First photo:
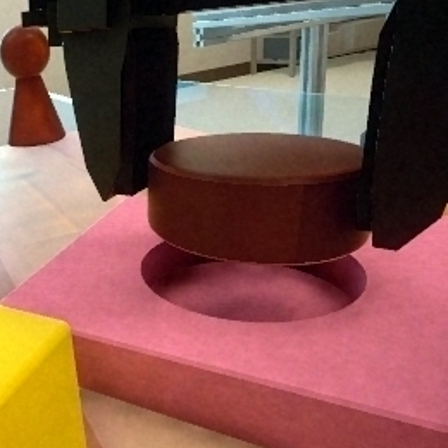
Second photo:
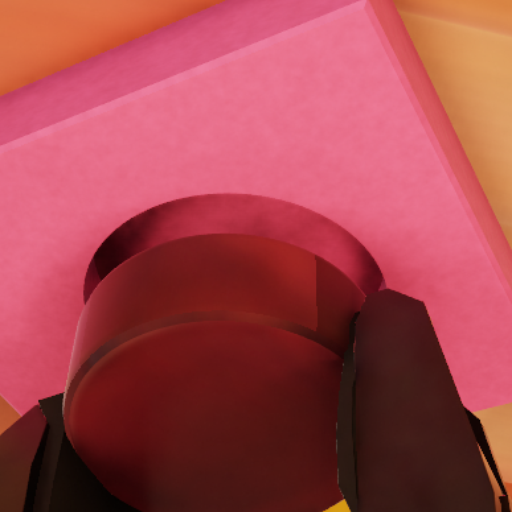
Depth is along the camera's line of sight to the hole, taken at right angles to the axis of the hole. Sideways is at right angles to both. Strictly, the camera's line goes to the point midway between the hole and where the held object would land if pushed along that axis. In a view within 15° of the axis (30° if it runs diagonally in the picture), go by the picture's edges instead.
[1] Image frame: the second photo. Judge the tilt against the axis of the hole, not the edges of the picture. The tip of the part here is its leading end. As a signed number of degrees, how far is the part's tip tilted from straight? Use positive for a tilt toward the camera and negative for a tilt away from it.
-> -4°
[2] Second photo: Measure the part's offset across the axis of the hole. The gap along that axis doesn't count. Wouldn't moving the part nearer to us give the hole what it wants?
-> No
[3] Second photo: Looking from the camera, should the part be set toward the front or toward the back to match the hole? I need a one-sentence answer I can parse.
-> It should be set toward the back.
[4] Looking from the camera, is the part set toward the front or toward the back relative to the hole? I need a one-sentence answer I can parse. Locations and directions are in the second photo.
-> It is set toward the front.
